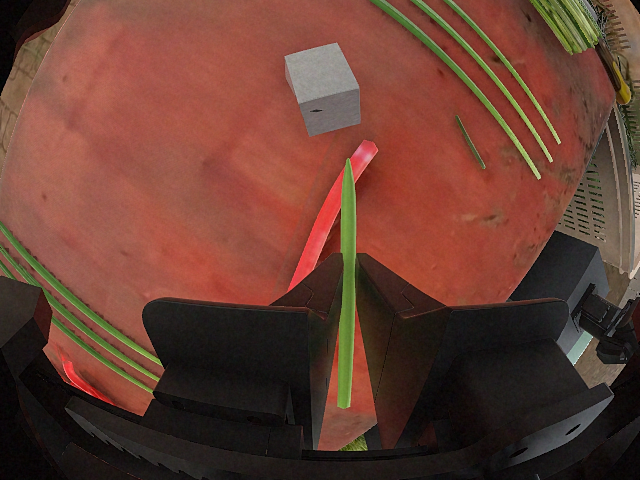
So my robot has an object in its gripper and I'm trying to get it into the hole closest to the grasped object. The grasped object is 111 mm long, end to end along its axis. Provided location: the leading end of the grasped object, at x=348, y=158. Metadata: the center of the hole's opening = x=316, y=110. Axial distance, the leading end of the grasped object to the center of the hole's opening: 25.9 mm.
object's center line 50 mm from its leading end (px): x=348, y=267
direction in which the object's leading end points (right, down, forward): [0.03, -0.98, 0.20]
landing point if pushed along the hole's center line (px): x=333, y=116

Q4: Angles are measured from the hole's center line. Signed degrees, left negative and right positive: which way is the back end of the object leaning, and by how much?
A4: -15°

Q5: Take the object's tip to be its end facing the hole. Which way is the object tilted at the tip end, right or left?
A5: Right

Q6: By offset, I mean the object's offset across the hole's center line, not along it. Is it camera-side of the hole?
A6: No.
